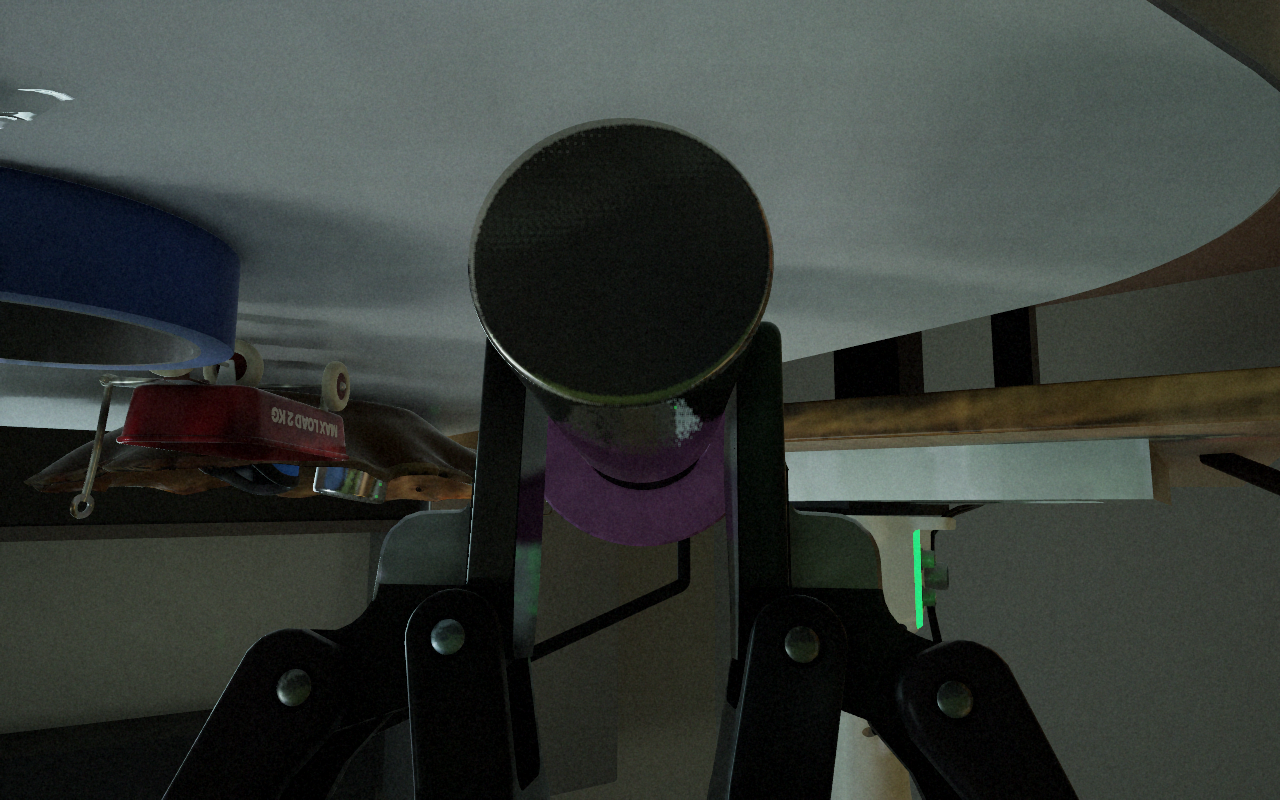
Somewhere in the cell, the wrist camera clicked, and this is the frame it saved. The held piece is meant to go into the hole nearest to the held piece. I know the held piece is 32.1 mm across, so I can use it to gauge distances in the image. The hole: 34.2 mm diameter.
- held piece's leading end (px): [641, 404]
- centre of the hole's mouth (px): [643, 418]
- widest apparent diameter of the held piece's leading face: 158 px
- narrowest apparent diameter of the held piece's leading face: 154 px
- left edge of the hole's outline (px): [572, 418]
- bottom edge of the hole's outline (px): [643, 490]
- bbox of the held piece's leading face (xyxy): [562, 327, 720, 483]
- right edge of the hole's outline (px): [714, 418]
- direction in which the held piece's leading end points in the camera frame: [0.03, 0.19, 0.98]
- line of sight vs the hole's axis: 7 deg
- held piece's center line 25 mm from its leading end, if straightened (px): [640, 384]
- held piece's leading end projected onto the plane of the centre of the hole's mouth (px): [642, 421]

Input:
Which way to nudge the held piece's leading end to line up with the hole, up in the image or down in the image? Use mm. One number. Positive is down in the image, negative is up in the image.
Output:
-0.6

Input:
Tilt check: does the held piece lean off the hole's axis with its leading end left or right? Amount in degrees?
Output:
1 deg right

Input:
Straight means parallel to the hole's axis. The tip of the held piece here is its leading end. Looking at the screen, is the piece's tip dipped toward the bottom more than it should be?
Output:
Yes

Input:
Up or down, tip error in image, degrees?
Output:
Down 3°
